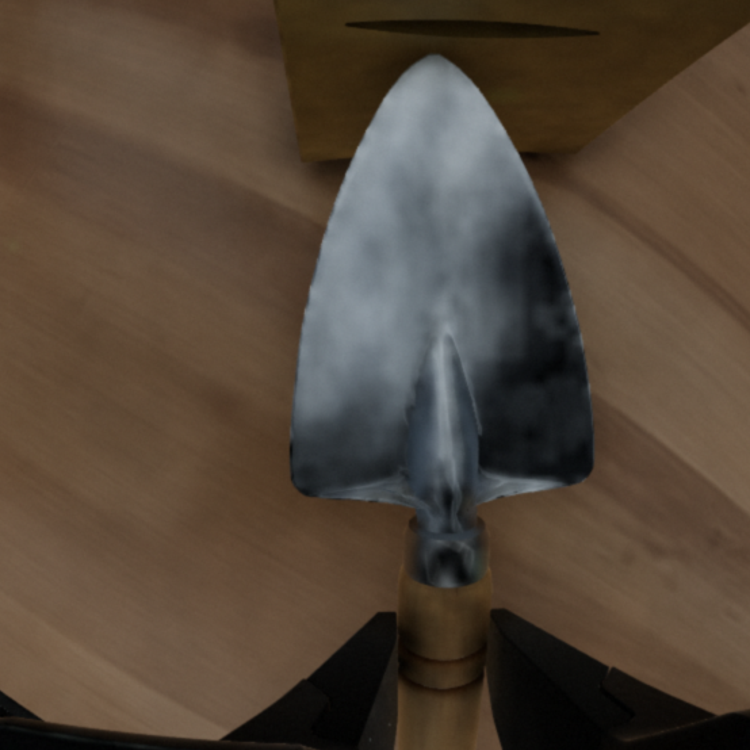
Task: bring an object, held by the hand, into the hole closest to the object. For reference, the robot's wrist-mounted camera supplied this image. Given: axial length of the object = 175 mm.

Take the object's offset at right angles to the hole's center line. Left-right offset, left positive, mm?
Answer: 7.2 mm
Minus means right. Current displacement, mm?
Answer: 7.2 mm
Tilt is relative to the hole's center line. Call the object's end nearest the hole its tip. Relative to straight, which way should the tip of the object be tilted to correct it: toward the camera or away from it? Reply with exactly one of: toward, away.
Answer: away
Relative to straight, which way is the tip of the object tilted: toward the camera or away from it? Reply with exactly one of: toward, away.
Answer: toward
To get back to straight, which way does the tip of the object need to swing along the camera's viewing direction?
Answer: Away from the camera
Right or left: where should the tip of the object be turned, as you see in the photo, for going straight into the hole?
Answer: left
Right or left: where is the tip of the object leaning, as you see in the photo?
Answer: right
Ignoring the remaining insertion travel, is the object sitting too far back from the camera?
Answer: Yes.
